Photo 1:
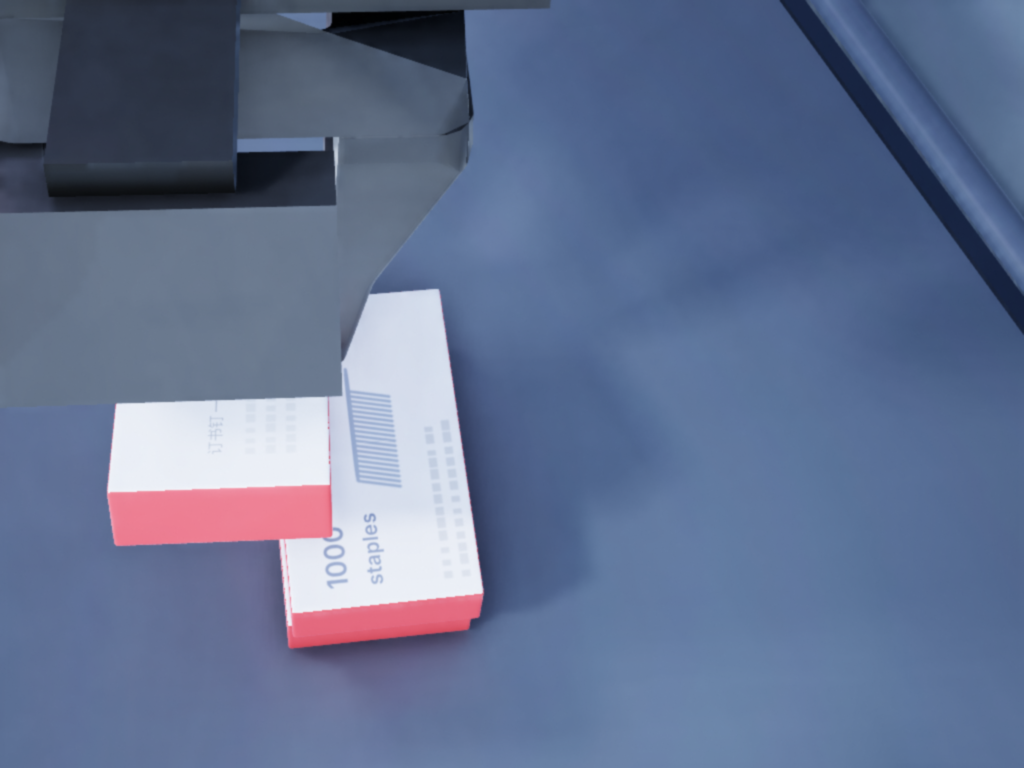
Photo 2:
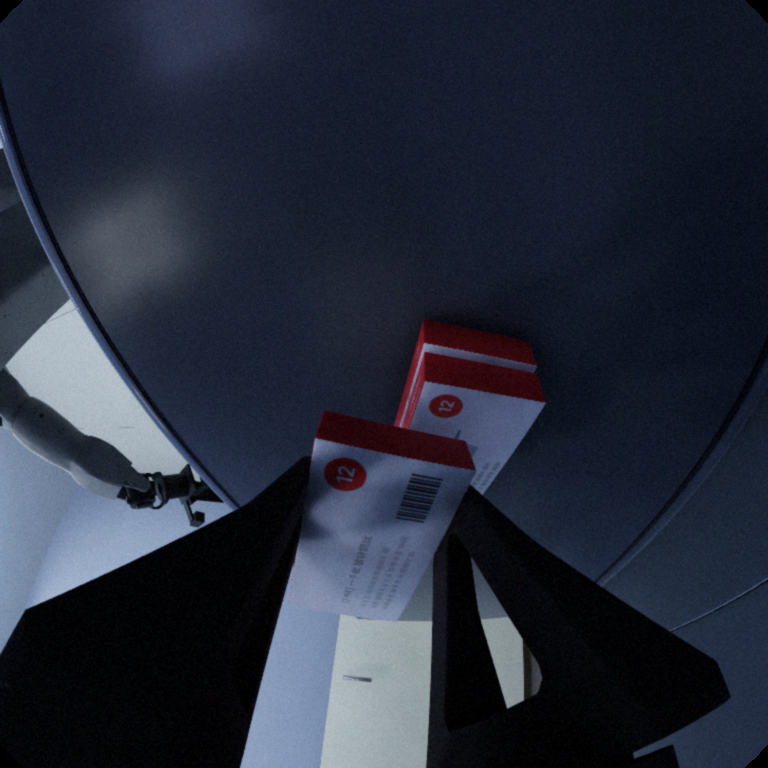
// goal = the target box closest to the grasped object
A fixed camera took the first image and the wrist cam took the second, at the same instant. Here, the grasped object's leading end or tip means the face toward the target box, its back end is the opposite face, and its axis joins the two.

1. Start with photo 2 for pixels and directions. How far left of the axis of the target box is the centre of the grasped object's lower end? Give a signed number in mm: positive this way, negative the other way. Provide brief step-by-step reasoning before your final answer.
Leading end at (366,522), target box at (452,463)
Gap along the axis ≈ 24.2 mm
Pushed straight on, it lands at (374,455)
Its miss has a component of 78.8 px left
Scale that way ≈ 3.03 px/mm
Offset = 78.8 / 3.03 = 26.0 mm
Answer: +26.0

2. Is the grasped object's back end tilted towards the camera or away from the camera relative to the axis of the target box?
Towards

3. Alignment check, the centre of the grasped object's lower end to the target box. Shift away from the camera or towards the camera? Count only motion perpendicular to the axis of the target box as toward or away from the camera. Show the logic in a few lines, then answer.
Photo 2: leading end at (366,522), target box at (452,463)
Photo 1: leading end at (228,407), target box at (369,442)
Let g be the gap along the axis, d the offset away from photo 2's camera, and s the offset to the right in photo 2
s ≈ -26.0 mm
In photo 2 it looks 16.4 mm out along the axis: 0.83 g + 0.56 d + 0.07 s = 16.4
In photo 1 it looks 5.5 mm out along the axis: 0.44 g - 0.85 d + 0.3 s = 5.5
Solving: g = 24.1 mm, d = -3.2 mm
Answer: Away

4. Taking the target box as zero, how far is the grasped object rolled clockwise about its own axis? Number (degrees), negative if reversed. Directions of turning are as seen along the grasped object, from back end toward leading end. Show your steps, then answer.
Across its leading end, its midline runs from (305,509) to (426,532)
Matched to the target box, that would run from (305,512) to (427,529)
So it's rolled about 4° clockwise
Answer: +4

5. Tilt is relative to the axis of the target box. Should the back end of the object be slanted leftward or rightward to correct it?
It should be slanted leftward.

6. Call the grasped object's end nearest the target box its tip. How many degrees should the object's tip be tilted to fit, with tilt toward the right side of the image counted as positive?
5°
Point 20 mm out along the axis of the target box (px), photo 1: (370,395)
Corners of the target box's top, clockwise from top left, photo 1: (260,299), (441,285), (486,595), (290,616)
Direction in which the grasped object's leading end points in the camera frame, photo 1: [-0.04, 0.75, 0.66]
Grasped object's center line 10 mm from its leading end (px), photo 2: (365,547)
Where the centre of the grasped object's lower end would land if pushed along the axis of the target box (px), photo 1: (235,464)
